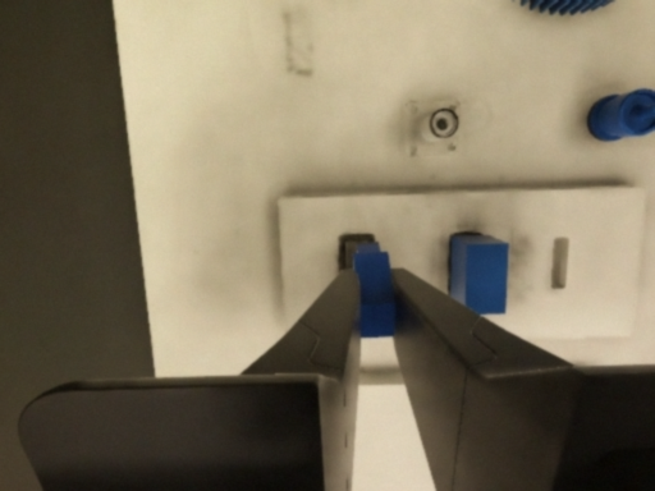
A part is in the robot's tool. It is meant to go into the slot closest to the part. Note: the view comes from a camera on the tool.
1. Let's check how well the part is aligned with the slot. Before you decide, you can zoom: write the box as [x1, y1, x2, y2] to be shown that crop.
[330, 210, 470, 350]
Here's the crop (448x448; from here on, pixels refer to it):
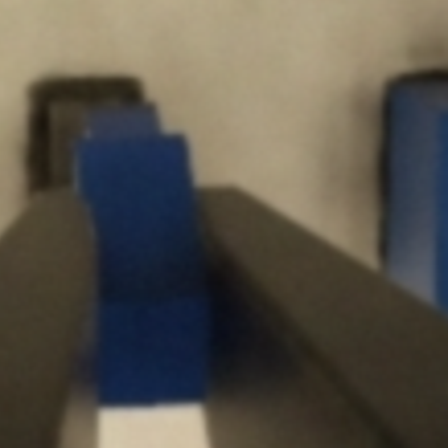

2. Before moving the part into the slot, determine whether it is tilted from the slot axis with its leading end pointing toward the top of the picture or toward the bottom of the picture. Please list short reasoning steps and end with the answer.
Leading end at (122, 193)
20 mm back along its center line: (142, 308)
If it were straight, that would be at (141, 252)
The difference has a component of 58.0 px toward the bottom of the picture
At about 12.01 px/mm, that's 58.0 / 12.01 = 4.8 mm
Its tail end leans asin(4.8 / 20) = 14° that way, so its leading end points toward the top of the picture
=> up

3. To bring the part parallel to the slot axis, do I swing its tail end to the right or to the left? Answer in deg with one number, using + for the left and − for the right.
+1

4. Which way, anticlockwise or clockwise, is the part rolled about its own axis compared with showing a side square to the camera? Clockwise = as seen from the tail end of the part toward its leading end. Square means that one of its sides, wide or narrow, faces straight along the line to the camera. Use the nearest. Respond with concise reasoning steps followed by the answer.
Across its leading end, its midline runs from (88, 194) to (157, 191)
Square to the camera, that would run from (88, 198) to (156, 187)
So it's rolled about 7° clockwise
=> clockwise

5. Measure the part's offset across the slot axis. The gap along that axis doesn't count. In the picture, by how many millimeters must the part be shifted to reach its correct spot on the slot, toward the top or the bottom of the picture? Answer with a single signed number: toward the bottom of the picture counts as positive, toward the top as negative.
+2.7 mm

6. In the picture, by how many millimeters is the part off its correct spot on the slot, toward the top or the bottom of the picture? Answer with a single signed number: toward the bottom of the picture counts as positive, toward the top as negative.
-2.7 mm

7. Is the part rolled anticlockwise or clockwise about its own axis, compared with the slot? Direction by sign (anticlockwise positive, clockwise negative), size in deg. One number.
+2

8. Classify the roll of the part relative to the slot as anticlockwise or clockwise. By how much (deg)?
anticlockwise, 2 deg
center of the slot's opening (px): (87, 192)
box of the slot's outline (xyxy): [48, 98, 125, 283]
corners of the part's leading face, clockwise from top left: (84, 105), (155, 101), (158, 275), (91, 278)
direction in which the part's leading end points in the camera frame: [0.01, -0.41, 0.91]

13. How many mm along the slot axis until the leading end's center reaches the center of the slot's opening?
Can't tell exactly when looking along the axis: about 4 to 19 mm. A look from the side would settle it.
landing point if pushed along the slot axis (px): (114, 167)
